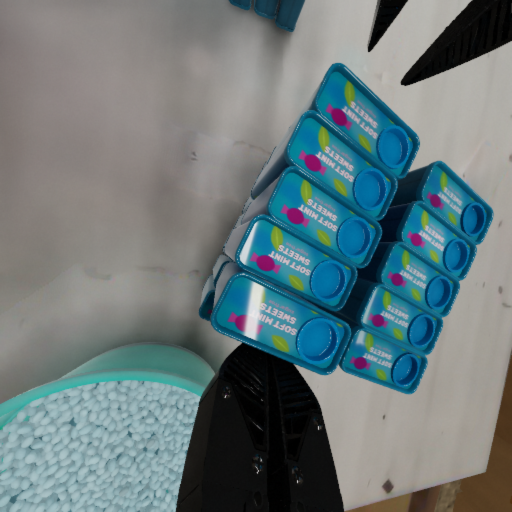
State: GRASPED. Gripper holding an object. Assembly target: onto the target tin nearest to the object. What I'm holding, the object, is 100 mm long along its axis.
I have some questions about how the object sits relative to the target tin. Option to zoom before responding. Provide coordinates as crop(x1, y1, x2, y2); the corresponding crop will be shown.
crop(210, 220, 350, 360)
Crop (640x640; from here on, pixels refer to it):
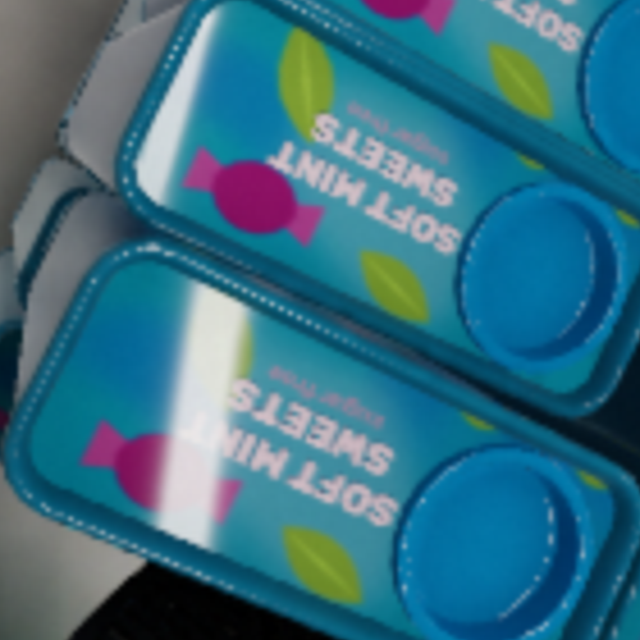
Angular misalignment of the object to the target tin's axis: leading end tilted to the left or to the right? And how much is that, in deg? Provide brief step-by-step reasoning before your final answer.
Leading end at [204, 317]
50 mm back along its center line: [254, 376]
If it were straight, that would be at [264, 389]
The difference has a component of 10.0 px to the left
At about 5.19 px/mm, that's 10.0 / 5.19 = 1.9 mm
Its tail end leans asin(1.9 / 50) = 2° that way, so its leading end points to the right
So: Right, 2°
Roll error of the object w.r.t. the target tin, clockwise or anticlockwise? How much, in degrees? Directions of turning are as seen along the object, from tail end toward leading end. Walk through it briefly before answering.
Across its leading end, its midline runs from [171, 383] to [236, 253]
Matched to the target tin, that would run from [172, 383] to [235, 252]
So it's rolled about 1° clockwise
So: Clockwise, 1°
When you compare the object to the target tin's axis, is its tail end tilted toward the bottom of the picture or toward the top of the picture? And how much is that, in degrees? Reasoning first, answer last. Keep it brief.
Leading end at [204, 317]
50 mm back along its center line: [254, 376]
If it were straight, that would be at [264, 389]
The difference has a component of 13.0 px toward the top of the picture
At about 5.25 px/mm, that's 13.0 / 5.25 = 2.5 mm
Its tail end leans asin(2.5 / 50) = 3° that way, so its leading end points toward the bottom of the picture
So: Up, 3°
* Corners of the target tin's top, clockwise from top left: [67, 173], [352, 309], [293, 430], [0, 307]
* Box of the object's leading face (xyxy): [25, 190, 367, 437]
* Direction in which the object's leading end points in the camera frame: [-0.19, -0.03, 0.98]
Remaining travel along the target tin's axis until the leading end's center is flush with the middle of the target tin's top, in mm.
Unclear from this far: probably 0 to 18 mm. A closer look would settle it.
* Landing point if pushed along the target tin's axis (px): [195, 307]
